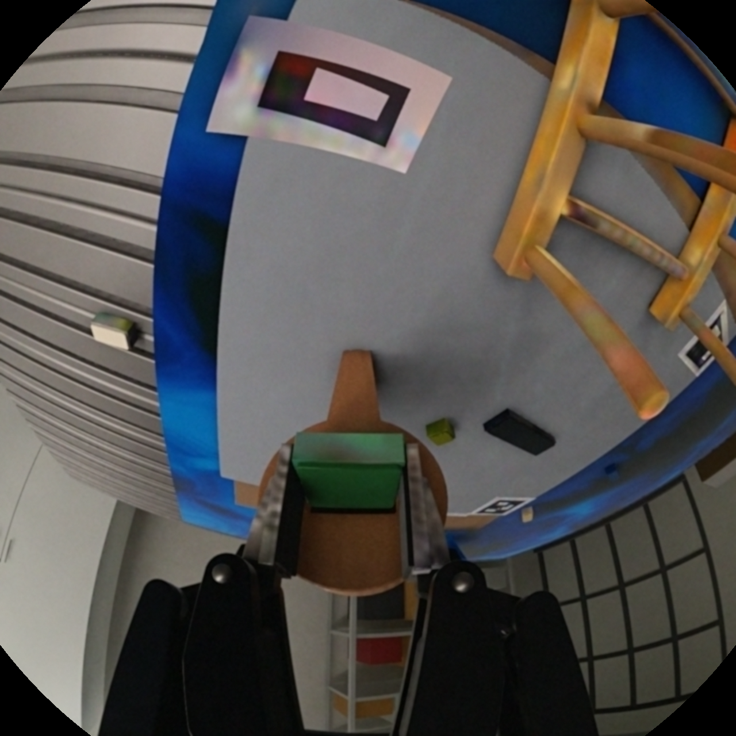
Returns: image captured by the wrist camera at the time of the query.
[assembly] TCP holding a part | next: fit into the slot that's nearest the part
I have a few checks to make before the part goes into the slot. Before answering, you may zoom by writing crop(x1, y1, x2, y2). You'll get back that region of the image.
crop(300, 400, 480, 580)
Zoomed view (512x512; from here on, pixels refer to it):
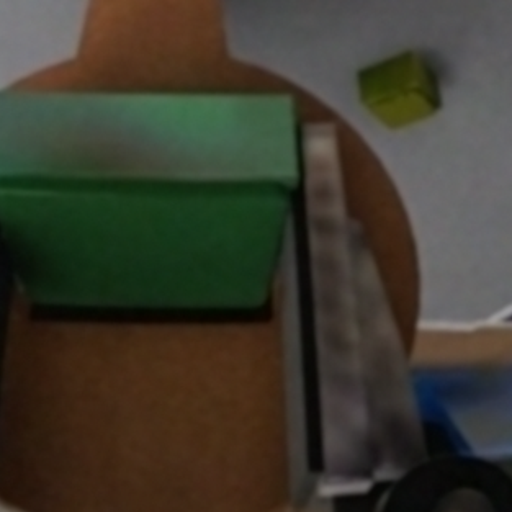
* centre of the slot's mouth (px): (143,269)
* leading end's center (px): (145,270)
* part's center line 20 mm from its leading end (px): (141,197)
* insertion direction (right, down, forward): [0.03, 0.69, 0.72]
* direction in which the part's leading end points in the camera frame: [-0.02, 0.73, 0.68]
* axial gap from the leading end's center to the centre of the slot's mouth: 4.3 mm
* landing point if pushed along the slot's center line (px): (147,281)
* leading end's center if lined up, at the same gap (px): (140,257)
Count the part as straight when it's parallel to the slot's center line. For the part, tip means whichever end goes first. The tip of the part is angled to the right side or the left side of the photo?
It is angled to the left side.
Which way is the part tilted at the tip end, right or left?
Left
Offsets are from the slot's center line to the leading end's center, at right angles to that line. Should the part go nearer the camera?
No
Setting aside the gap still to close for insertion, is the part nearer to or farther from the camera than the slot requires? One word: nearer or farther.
nearer
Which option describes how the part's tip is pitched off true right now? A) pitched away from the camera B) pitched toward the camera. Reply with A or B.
B
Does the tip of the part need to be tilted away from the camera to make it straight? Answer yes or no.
yes
